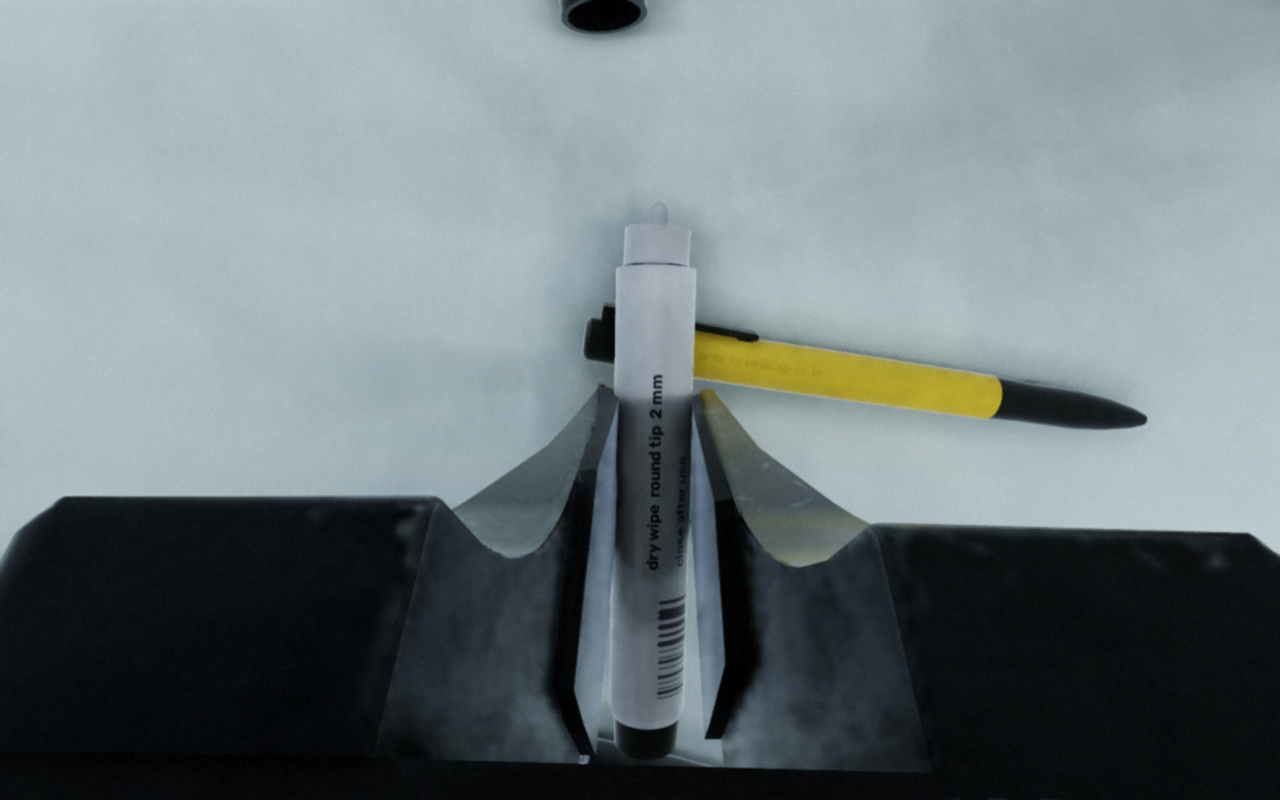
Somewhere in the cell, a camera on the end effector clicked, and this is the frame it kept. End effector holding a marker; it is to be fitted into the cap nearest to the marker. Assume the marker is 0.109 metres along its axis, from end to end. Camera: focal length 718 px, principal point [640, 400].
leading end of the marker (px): [659, 201]
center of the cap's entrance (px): [604, 15]
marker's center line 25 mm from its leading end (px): [656, 330]
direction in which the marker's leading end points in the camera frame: [0.02, -1.00, -0.06]
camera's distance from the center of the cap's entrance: 15.6 cm
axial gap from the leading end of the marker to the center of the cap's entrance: 3.59 cm
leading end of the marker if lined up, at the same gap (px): [621, 206]
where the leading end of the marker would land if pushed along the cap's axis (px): [643, 9]
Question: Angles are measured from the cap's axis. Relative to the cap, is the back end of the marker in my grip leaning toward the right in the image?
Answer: No
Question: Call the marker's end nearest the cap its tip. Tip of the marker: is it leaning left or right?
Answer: Right.
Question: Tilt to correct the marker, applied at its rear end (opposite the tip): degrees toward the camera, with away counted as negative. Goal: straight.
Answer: -1.9°
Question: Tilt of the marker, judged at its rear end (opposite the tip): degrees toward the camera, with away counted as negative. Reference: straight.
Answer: 1.9°
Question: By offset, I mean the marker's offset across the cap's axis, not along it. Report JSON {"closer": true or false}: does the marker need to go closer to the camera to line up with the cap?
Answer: {"closer": false}
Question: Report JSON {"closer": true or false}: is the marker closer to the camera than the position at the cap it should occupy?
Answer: {"closer": true}
